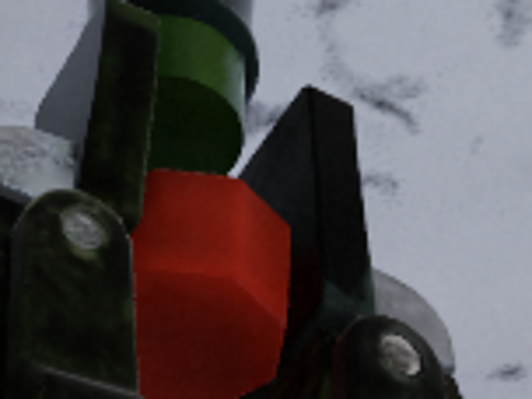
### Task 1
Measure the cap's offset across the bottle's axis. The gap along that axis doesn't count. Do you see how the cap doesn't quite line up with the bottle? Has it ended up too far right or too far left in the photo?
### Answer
It's ended up too far right.
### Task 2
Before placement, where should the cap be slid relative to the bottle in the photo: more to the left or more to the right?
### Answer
It should be slid more to the left.
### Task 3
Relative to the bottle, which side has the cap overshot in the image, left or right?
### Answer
Right
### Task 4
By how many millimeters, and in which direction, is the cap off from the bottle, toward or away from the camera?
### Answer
2 mm away from the camera
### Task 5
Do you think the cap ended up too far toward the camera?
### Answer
No
